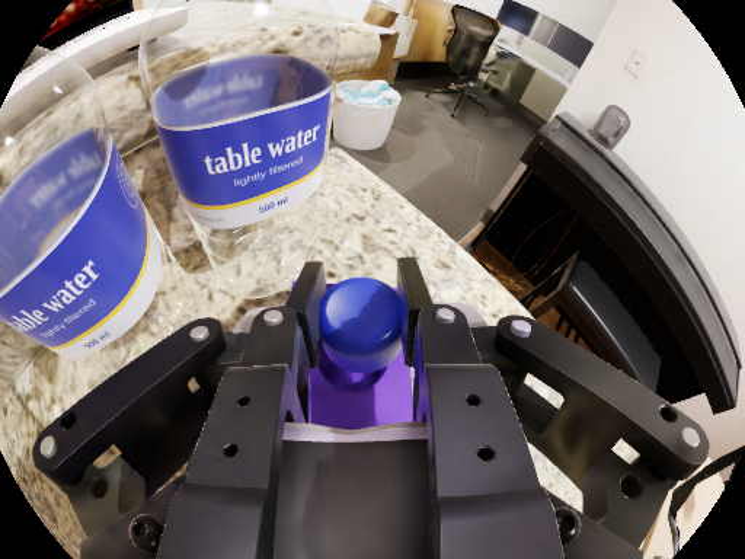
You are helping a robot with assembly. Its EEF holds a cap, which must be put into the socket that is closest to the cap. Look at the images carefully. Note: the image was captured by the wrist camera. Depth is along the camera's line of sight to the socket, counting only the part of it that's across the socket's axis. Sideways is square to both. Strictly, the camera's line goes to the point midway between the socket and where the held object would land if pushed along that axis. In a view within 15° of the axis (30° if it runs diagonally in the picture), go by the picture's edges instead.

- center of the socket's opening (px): x=352, y=355
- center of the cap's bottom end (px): x=362, y=335
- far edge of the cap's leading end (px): x=378, y=304
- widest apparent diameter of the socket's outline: 73 px
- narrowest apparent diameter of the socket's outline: 69 px
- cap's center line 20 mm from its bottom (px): x=359, y=307
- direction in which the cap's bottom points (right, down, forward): [0.02, 0.62, 0.79]
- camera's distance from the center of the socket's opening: 12.9 cm
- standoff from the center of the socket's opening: 20.9 mm
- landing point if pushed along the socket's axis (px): x=355, y=349

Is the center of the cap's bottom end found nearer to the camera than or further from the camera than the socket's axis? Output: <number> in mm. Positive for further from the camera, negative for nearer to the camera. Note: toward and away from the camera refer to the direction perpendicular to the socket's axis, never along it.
3.0

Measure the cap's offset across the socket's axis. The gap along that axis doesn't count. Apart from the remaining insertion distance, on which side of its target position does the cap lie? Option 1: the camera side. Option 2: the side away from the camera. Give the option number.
2

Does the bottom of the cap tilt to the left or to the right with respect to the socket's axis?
right

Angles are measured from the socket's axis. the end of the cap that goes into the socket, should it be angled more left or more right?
left
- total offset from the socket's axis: 3.0 mm
